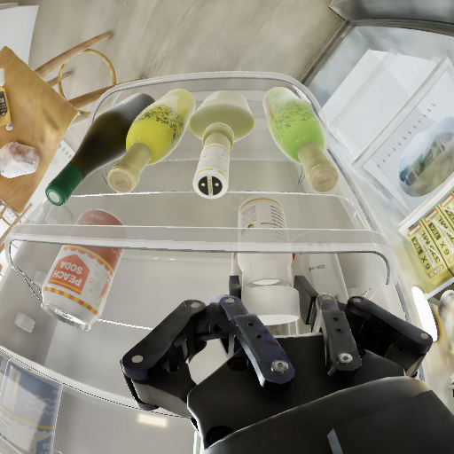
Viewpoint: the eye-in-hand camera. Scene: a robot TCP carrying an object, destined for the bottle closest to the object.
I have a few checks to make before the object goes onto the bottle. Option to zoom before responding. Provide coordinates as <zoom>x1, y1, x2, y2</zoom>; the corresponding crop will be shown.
<zoom>210, 260, 320, 370</zoom>
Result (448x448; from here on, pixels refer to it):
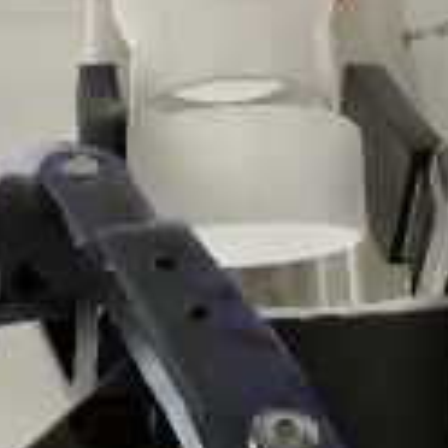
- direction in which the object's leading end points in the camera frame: [0.03, -0.83, 0.55]
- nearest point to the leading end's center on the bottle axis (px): (234, 155)
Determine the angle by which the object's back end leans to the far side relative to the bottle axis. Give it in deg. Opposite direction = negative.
10
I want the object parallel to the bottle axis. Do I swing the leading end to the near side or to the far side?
far side
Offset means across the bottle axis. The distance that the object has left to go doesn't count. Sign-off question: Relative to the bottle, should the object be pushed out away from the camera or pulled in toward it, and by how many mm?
Out away from the camera, 4 mm
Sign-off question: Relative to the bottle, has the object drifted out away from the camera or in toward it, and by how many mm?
In toward the camera, 4 mm
